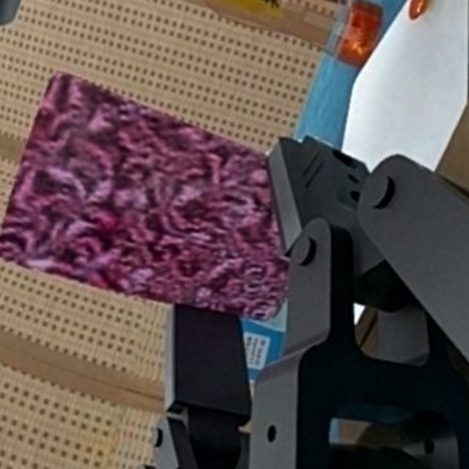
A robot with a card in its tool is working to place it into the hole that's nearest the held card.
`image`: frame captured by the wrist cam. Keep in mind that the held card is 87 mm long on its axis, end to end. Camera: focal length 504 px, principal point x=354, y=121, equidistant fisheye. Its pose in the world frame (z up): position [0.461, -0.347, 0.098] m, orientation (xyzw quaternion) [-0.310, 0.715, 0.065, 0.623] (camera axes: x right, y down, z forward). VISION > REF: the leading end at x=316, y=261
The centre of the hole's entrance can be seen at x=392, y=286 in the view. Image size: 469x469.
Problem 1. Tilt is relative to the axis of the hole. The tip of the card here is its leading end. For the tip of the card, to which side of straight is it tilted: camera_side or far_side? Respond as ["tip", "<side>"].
["tip", "far_side"]
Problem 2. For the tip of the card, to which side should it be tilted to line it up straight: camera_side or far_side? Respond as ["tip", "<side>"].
["tip", "camera_side"]
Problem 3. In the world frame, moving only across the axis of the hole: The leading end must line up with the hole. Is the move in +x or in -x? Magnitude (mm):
20.6 mm -x
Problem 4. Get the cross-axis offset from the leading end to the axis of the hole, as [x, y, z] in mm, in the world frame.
[-20.6, -18.9, 0.0]
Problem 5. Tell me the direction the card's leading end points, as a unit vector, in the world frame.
[0.28, 0.28, -0.92]
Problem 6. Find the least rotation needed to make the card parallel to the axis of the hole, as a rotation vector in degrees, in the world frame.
[-16, 16, 0]
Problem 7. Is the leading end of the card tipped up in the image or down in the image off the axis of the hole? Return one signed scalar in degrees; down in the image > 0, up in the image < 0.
-1
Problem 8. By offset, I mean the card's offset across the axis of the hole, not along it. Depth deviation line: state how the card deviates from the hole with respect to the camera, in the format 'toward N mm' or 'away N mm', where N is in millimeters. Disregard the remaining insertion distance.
away 27.9 mm
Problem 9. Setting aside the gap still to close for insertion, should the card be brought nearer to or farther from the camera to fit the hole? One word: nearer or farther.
nearer
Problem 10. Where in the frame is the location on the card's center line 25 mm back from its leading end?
x=243, y=243
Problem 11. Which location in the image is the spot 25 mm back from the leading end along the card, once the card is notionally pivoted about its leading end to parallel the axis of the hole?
x=234, y=239
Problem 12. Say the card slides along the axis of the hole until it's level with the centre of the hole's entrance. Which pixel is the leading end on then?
x=361, y=271
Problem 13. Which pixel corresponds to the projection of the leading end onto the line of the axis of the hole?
x=339, y=274
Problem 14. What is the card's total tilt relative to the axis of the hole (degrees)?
23
